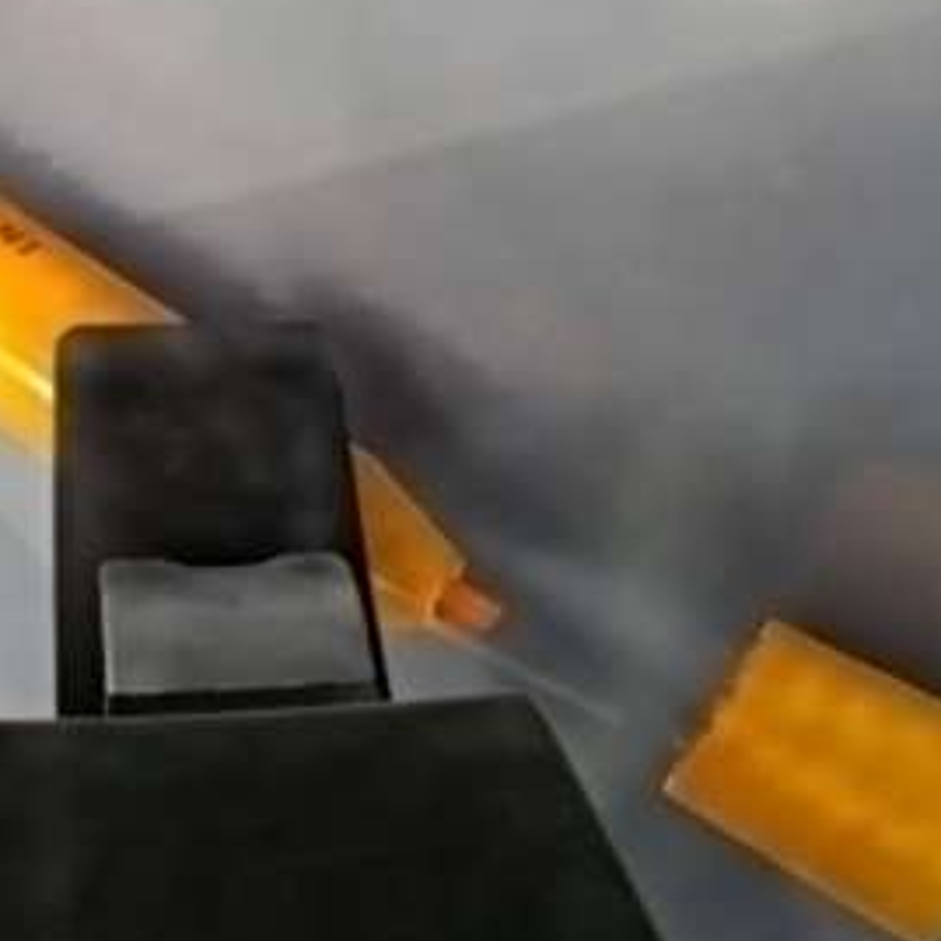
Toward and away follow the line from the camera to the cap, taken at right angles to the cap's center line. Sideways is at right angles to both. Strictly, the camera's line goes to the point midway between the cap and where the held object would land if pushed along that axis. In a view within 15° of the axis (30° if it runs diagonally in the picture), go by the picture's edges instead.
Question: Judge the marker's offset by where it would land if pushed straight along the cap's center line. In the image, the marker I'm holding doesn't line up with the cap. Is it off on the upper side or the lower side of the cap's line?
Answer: lower

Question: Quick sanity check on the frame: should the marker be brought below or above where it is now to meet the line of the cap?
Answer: Above

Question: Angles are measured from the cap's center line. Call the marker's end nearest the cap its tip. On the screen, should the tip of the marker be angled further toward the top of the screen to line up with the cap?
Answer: No

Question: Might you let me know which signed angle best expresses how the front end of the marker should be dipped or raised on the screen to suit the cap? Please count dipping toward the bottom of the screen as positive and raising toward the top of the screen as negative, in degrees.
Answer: +2°
